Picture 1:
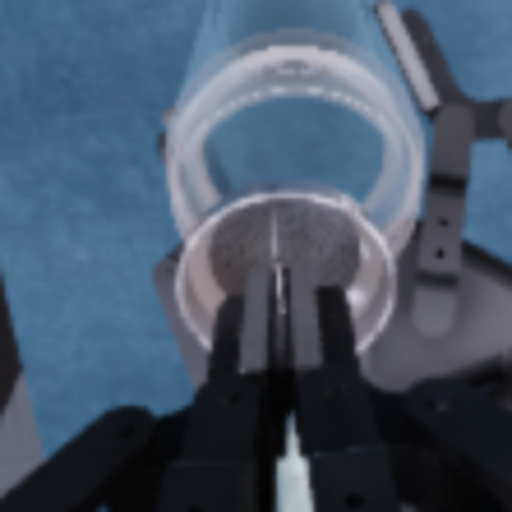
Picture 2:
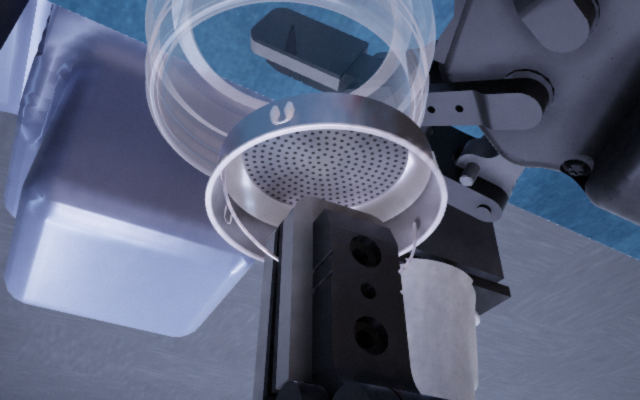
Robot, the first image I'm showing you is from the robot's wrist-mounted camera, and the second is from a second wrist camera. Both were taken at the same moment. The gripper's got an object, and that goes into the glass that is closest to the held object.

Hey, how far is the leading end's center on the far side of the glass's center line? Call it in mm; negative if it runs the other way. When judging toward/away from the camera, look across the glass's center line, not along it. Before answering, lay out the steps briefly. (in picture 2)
Picture 2: leading end at [325, 159], glass at [286, 113]
Picture 1: leading end at [285, 255], glass at [295, 201]
Let g be the gap along the axis, d the offset away from picture 2's camera, and s the offset to the right in picture 2
s ≈ 9.1 mm
In picture 2 it looks 9.5 mm out along the axis: 0.69 g + 0.72 d - 0.04 s = 9.5
In picture 1 it looks -2.9 mm across the axis (right is positive): -0.88 d + 0.48 s = -2.9
Solving: g = 5.7 mm, d = 8.3 mm
Final answer: 8.3

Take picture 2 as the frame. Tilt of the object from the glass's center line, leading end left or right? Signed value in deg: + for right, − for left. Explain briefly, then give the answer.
Leading end at [325, 159]
10 mm back along its center line: [325, 193]
If it were straight, that would be at [324, 193]
The difference has a component of 1.3 px right
At about 4.6 px/mm, that's 1.3 / 4.6 = 0.3 mm
Its tail end leans asin(0.3 / 10) = 2° that way, so its leading end points left
Final answer: -2

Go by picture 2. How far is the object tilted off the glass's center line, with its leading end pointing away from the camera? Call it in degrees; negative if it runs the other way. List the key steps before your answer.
If it were straight, the object would be seen about 48° from end-on
It's seen about 48° from end-on
Its tail end leans 48 - 48 = 0°
Final answer: 0
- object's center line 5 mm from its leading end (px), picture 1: [285, 266]
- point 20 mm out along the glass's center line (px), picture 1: [296, 242]
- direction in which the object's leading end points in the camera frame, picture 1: [0.01, -0.44, 0.90]
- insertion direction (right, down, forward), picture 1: [0.03, -0.41, 0.91]
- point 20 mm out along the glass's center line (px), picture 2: [281, 182]
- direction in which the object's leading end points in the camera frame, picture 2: [-0.01, -0.79, 0.62]
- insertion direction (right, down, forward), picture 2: [0.02, -0.79, 0.62]
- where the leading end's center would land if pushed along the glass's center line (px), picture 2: [325, 141]
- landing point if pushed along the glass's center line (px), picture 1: [285, 244]
